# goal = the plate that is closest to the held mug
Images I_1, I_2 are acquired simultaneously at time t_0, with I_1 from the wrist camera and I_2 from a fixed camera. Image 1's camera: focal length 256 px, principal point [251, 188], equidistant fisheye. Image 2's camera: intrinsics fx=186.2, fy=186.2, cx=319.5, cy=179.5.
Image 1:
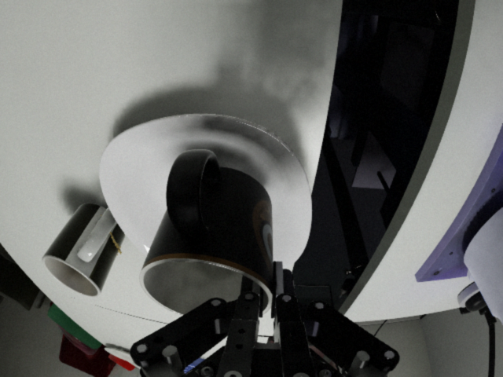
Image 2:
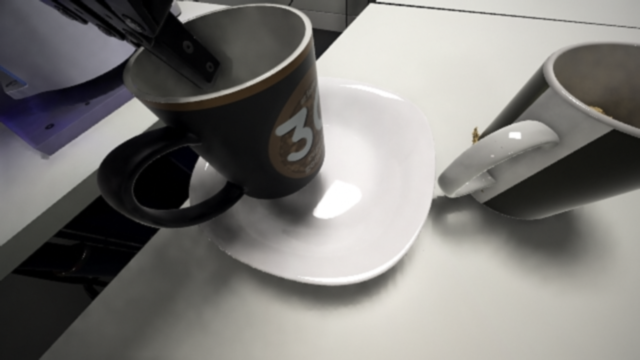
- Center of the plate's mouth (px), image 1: [198, 221]
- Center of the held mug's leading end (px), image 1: [222, 206]
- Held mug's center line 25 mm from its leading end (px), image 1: [218, 227]
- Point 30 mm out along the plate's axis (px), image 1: [191, 245]
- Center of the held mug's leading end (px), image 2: [276, 155]
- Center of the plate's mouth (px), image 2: [316, 147]
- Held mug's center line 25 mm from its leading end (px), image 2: [266, 135]
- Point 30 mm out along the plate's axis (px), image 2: [311, 122]
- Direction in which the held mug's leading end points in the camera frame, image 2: [0.10, 0.50, 0.86]
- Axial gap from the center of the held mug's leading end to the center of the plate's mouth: 4.1 mm
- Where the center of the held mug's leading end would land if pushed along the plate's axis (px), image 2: [277, 158]
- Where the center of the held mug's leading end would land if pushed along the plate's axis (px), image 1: [223, 203]
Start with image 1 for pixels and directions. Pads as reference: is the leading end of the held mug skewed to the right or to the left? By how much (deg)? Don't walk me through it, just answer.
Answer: 0°
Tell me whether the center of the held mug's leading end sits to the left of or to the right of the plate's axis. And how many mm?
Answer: Right, 17.6 mm
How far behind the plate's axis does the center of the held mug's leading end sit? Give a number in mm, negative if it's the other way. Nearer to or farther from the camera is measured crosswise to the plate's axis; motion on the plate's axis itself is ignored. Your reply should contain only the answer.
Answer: -31.7
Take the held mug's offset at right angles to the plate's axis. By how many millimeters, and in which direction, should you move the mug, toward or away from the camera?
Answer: 31.7 mm away from the camera
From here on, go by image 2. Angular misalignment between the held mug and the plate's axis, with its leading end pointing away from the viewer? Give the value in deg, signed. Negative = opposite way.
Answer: -1
